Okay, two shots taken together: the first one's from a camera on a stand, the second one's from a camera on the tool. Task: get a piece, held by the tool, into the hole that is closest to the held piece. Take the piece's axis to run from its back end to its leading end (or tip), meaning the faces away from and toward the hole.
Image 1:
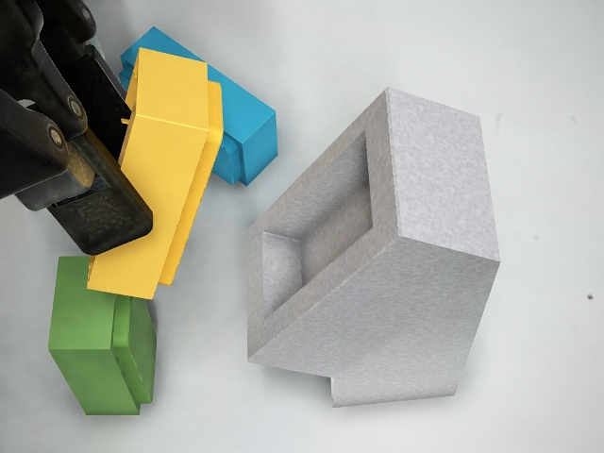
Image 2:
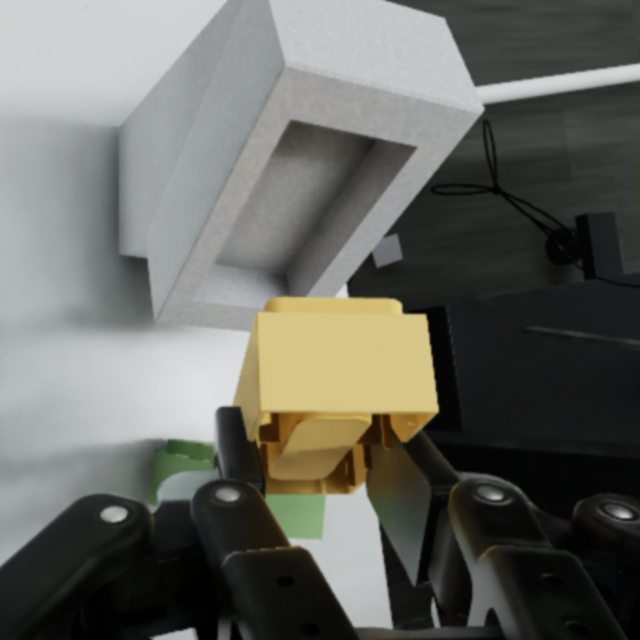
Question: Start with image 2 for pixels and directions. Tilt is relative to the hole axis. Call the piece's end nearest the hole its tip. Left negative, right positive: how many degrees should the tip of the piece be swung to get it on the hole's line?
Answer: -8°
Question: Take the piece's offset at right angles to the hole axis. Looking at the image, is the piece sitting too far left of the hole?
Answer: Yes
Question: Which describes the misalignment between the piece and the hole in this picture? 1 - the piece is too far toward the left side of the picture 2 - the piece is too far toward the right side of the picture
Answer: 1
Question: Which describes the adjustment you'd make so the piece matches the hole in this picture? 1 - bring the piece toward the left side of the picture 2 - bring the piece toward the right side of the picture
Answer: 2
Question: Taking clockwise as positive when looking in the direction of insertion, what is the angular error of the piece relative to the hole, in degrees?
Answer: -17°
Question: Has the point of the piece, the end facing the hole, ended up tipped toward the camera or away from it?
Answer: Toward the camera
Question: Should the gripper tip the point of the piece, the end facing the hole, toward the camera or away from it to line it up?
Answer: Away from it
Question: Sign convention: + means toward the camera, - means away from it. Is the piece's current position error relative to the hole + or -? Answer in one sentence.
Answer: The error is +.
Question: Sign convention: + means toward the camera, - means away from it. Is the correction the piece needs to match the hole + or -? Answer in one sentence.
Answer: The correction is -.
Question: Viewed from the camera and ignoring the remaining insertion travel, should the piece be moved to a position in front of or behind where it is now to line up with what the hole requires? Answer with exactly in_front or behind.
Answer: behind
